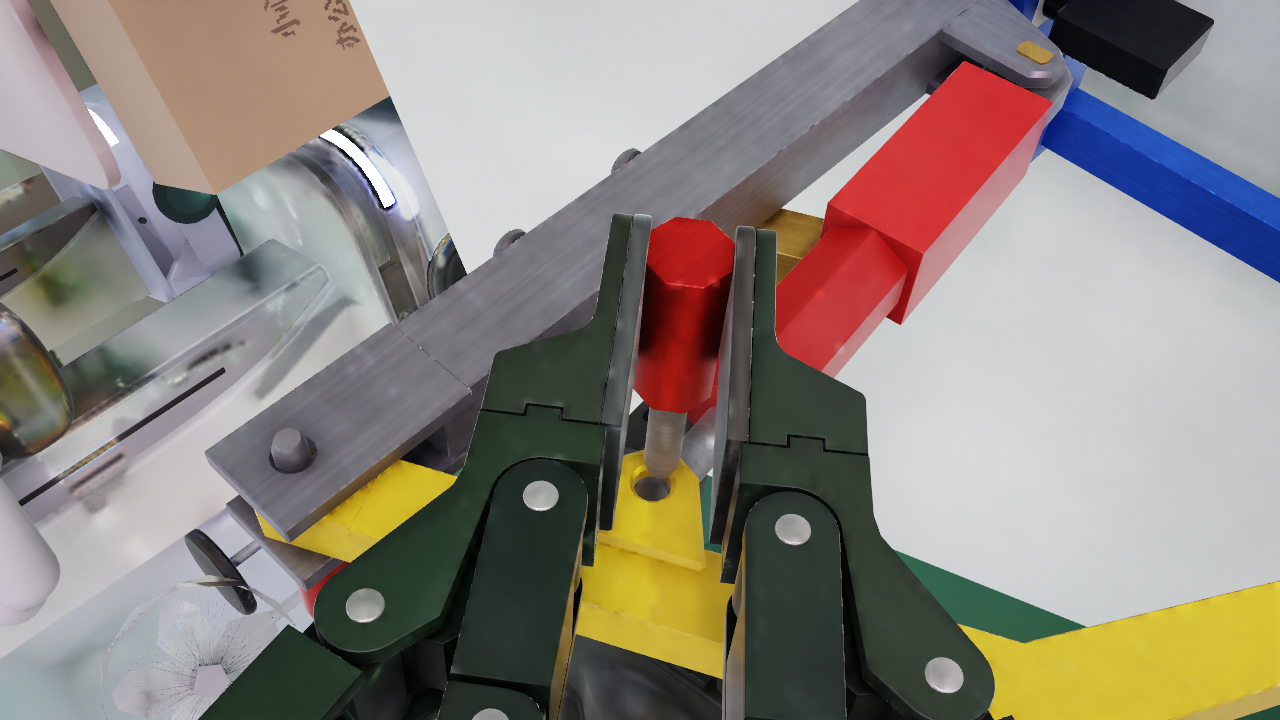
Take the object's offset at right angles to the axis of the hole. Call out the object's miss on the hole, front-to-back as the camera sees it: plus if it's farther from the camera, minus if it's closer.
+1.9 mm

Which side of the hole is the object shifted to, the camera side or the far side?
The far side, 1.9 mm.

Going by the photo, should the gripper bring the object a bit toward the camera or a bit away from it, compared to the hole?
A bit toward the camera, 1.9 mm.

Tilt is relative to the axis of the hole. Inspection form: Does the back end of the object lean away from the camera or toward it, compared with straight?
The back end leans 4° toward the camera.

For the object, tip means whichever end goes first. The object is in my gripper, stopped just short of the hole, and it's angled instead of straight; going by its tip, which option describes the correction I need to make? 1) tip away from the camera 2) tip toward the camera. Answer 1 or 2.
2

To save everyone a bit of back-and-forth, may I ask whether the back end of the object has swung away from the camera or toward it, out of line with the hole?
Toward

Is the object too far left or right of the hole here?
right

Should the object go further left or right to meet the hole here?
left
